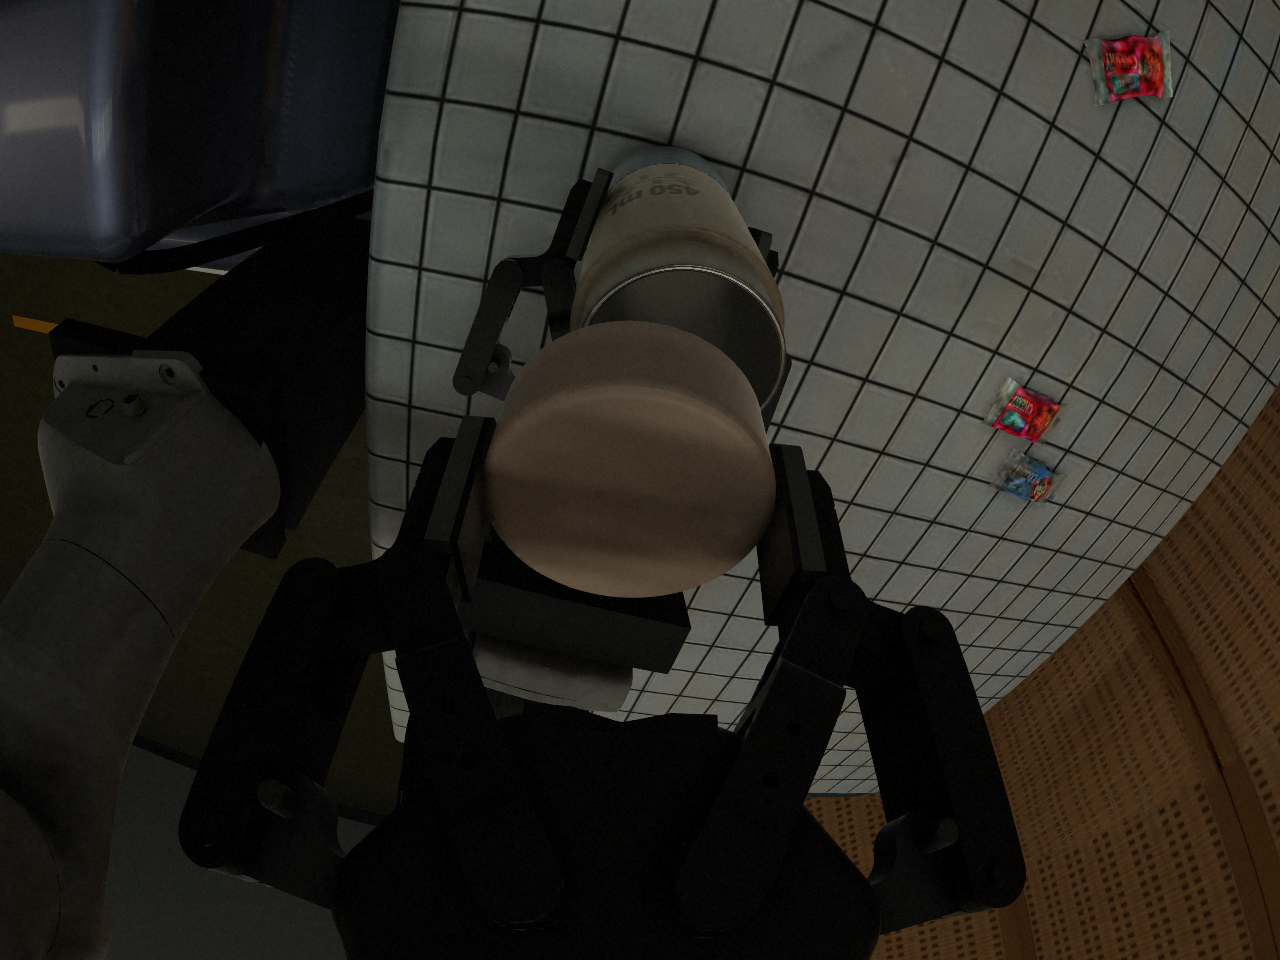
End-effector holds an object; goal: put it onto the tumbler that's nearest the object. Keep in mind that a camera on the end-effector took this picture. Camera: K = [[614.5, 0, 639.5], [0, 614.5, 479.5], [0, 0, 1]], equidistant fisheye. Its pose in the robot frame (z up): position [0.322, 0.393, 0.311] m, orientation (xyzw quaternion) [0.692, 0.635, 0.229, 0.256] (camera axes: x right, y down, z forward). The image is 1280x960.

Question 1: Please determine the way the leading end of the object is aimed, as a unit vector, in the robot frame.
[-0.02, 0.02, -1.00]

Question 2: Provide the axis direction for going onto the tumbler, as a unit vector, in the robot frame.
[0.00, 0.00, -1.00]

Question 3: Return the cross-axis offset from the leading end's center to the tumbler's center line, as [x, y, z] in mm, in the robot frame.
[-7.0, 13.6, 0.0]

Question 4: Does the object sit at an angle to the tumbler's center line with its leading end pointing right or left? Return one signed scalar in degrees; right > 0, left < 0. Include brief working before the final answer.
Leading end at (631, 436)
20 mm back along its center line: (628, 492)
If it were straight, that would be at (629, 490)
The difference has a component of 1.3 px left
At about 4.57 px/mm, that's 1.3 / 4.57 = 0.3 mm
Its rear end leans asin(0.3 / 20) = 1° that way, so its leading end points right
Final answer: 1

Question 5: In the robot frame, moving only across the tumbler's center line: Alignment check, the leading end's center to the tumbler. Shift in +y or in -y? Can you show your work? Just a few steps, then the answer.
Move right ≈ 13.3 mm, along [0.05, 1.00, 0.00]
Move away from the camera ≈ -7.7 mm, along [1.00, -0.05, 0.00]
y: 13.3 × 1.0 + -7.7 × -0.05 = 13.7 mm
Final answer: +y

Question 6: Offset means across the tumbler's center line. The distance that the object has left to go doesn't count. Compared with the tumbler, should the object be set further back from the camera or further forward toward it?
Further forward

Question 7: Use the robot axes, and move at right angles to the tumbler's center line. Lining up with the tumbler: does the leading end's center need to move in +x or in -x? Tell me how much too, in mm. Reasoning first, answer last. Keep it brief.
Move right ≈ 13.3 mm, along [0.05, 1.00, 0.00]
Move away from the camera ≈ -7.7 mm, along [1.00, -0.05, 0.00]
x: 13.3 × 0.05 + -7.7 × 1.0 = -7.0 mm
Final answer: -x, 7.0 mm

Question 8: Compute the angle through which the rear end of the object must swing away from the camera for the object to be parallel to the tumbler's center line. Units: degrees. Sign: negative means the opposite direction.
-1

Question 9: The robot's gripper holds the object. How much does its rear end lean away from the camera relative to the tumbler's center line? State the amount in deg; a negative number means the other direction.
1
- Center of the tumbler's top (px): (681, 364)
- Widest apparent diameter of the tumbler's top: 212 px
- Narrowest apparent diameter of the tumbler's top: 184 px
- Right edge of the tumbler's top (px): (787, 362)
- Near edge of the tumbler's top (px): (680, 263)
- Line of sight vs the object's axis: 38°
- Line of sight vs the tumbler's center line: 30°
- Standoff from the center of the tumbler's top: 21.6 mm
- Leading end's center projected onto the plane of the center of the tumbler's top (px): (633, 390)
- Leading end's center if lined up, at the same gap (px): (686, 409)
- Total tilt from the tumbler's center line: 2°
